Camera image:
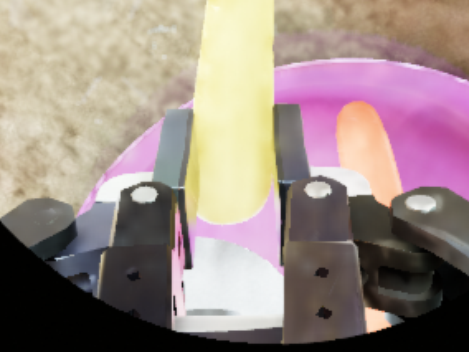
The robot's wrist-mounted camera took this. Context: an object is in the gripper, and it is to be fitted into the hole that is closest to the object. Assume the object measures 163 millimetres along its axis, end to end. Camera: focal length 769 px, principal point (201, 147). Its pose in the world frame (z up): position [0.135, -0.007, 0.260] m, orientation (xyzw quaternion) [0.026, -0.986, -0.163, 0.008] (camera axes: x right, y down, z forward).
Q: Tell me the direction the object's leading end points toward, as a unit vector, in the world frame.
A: [-0.07, 0.91, -0.40]
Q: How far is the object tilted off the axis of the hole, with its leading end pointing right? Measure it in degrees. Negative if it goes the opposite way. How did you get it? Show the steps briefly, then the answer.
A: Leading end at (227, 222)
50 mm back along its center line: (229, 76)
If it were straight, that would be at (244, 83)
The difference has a component of 15.8 px left
At about 4.38 px/mm, that's 15.8 / 4.38 = 3.6 mm
Its tail end leans asin(3.6 / 50) = 4° that way, so its leading end points right
Final answer: +4
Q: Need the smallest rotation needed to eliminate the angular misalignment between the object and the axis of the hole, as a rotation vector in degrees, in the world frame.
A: [-3, -2, -4]
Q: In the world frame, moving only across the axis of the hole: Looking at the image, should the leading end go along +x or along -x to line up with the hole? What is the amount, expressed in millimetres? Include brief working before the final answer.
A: Move right ≈ -5.0 mm, along [-1.00, 0.04, 0.07]
Move to the far side ≈ -19.5 mm, along [-0.08, -0.44, -0.89]
x: -5.0 × -1.0 + -19.5 × -0.08 = 6.6 mm
Final answer: +x, 6.6 mm
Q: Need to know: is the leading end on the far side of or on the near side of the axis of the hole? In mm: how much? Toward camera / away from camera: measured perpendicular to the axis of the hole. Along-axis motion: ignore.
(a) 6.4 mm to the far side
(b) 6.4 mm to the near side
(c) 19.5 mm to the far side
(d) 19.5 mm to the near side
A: c
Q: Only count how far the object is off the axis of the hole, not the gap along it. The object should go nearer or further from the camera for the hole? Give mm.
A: Nearer, 19.5 mm.
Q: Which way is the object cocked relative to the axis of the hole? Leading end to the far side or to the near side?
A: Near side
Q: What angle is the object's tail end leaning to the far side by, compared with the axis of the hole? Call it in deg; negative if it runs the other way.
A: +2
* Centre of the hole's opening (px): (199, 319)
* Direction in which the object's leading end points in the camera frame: [0.02, 0.74, 0.67]
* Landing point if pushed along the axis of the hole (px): (223, 263)
